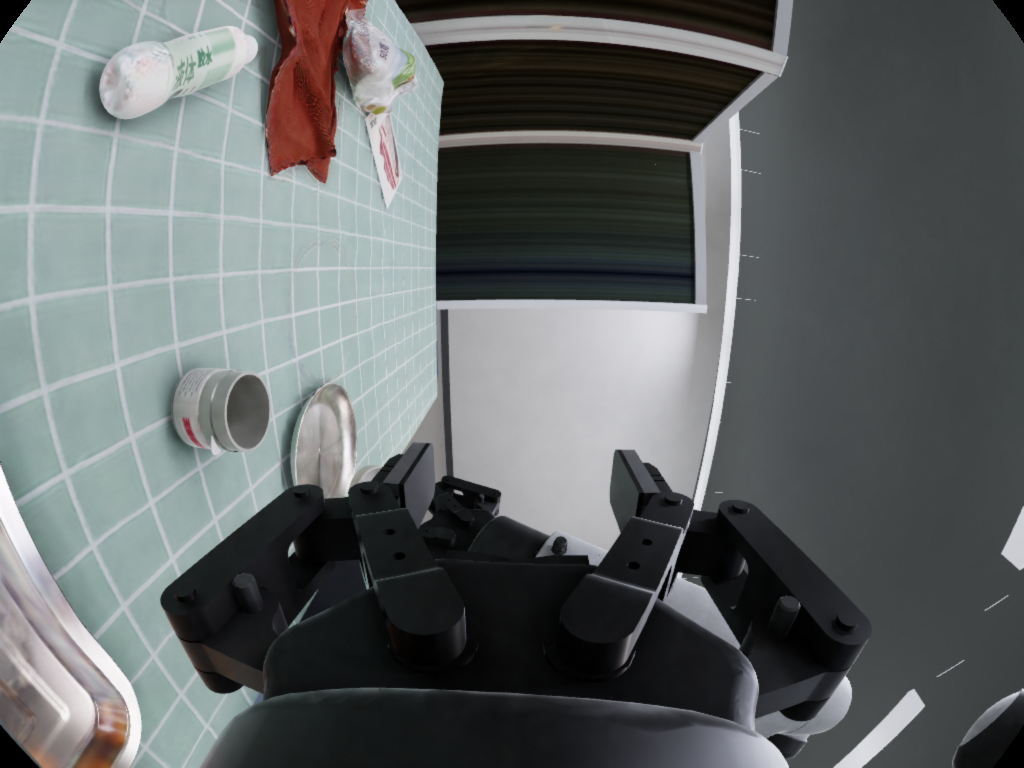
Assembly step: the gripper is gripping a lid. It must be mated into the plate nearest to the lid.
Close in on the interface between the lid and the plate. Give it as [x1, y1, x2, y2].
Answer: [170, 360, 480, 670]
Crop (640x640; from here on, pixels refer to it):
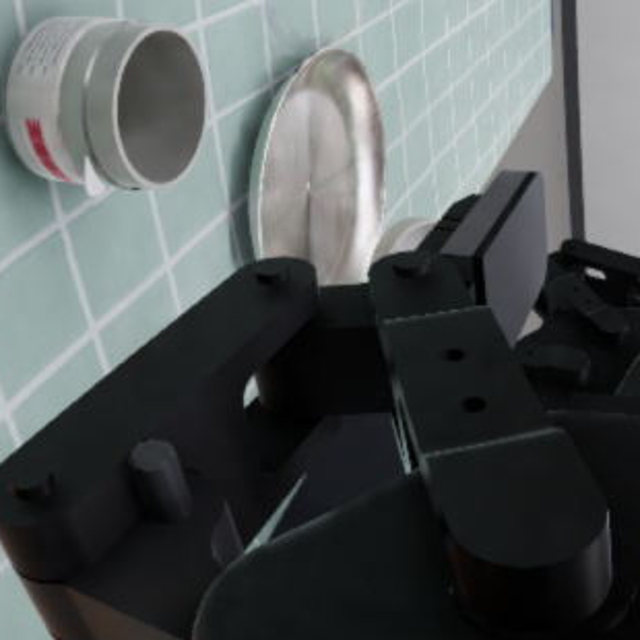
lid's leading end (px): (412, 272)
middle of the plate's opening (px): (330, 194)
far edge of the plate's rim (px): (384, 204)
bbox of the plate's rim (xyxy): [258, 53, 385, 333]
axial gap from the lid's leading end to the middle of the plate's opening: 43 mm
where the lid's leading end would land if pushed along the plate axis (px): (329, 263)
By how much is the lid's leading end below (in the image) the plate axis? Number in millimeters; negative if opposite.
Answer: 33
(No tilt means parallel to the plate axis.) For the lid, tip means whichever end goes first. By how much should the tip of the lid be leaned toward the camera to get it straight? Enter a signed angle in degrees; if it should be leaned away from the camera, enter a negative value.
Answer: 28°
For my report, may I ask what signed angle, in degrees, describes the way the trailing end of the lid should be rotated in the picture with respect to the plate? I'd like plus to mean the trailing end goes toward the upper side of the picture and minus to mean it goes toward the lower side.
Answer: +6°
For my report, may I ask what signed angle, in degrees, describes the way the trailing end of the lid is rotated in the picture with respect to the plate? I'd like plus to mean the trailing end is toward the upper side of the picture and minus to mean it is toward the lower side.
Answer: -6°
